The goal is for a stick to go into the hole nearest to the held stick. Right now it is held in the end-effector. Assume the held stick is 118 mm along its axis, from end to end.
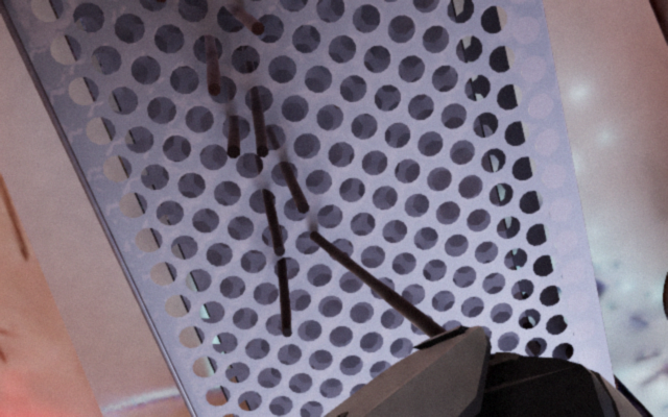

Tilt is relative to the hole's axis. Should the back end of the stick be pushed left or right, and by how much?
Left, 9°
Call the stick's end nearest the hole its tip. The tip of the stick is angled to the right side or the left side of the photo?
It is angled to the left side.
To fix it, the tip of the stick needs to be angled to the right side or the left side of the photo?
It needs to be angled to the right side.
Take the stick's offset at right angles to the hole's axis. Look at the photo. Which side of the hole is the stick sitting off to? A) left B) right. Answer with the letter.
B
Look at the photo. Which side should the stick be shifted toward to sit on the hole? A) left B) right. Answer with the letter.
A
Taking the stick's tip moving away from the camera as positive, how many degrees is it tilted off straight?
9°
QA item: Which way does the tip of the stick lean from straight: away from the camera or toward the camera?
The tip leans 9° away from the camera.
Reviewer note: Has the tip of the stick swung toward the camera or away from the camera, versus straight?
The tip has swung 9° away from the camera.
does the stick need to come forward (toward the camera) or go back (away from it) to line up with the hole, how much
back, 2 mm
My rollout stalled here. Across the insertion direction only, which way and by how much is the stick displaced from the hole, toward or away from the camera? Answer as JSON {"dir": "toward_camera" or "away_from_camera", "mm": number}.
{"dir": "toward_camera", "mm": 2}
